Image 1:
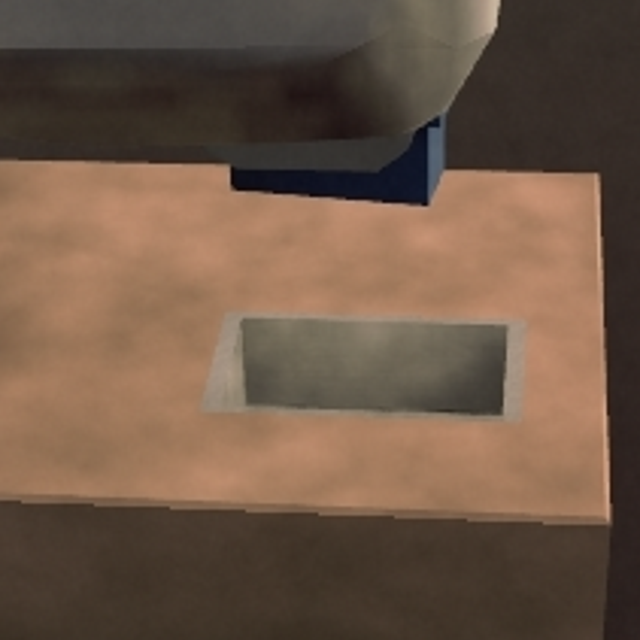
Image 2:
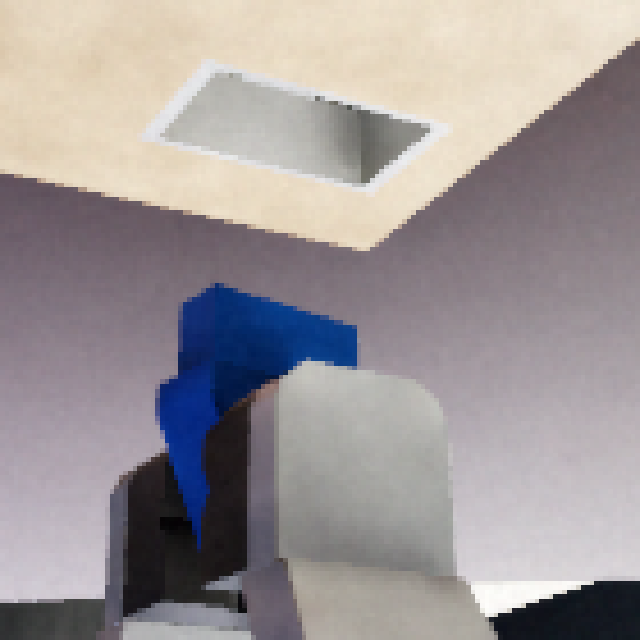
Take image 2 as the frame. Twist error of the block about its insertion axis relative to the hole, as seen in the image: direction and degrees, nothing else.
clockwise 9°

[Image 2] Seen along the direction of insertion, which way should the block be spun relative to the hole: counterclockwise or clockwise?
It should be spun counterclockwise.

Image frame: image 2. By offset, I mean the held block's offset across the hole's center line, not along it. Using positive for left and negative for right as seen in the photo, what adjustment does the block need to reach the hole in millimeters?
-3.0 mm

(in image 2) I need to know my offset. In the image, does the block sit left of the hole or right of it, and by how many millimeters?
Left of it, 3.0 mm

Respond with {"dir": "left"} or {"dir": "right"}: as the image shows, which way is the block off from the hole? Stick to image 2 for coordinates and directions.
{"dir": "left"}
